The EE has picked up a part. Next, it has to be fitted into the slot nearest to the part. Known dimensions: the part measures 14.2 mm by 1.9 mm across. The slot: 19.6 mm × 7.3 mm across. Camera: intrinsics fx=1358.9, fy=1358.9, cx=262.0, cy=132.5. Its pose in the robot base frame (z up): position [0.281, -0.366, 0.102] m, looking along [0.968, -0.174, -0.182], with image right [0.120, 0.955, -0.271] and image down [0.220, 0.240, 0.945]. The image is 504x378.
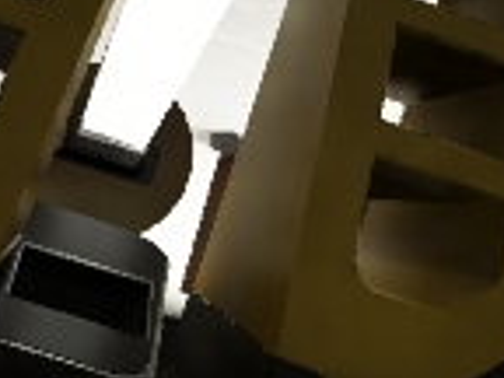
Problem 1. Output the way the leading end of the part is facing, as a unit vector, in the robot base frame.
[0.94, -0.31, 0.11]
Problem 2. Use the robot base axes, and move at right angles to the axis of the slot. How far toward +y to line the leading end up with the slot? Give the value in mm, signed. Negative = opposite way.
-0.5
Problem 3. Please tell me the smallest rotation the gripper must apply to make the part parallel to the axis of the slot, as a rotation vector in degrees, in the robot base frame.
[2, 6, 1]
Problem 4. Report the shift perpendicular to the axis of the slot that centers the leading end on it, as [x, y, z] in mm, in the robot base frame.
[-0.2, -0.5, 1.7]
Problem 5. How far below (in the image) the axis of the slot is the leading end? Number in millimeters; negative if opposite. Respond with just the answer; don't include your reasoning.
-1.5
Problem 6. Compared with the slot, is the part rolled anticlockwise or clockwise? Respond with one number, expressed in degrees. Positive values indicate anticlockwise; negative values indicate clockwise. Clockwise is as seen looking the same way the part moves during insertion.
1
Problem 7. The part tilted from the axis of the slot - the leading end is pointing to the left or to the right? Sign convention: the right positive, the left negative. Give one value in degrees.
-2
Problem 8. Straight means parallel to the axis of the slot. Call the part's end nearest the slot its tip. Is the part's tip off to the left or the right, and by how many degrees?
The left, 2°
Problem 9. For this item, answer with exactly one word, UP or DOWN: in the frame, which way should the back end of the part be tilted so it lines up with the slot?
DOWN
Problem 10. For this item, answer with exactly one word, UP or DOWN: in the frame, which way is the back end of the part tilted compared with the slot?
UP
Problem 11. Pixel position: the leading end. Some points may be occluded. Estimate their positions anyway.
(110, 139)
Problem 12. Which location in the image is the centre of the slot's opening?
(103, 151)
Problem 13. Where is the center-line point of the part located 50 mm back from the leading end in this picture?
(141, 73)
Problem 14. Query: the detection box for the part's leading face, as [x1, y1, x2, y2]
[76, 125, 144, 153]
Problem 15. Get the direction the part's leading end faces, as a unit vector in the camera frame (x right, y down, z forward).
[-0.21, 0.23, 0.95]
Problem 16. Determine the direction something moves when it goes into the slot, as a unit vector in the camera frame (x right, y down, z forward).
[-0.18, 0.14, 0.97]
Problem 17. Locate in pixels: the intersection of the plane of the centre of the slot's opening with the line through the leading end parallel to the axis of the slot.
(108, 144)
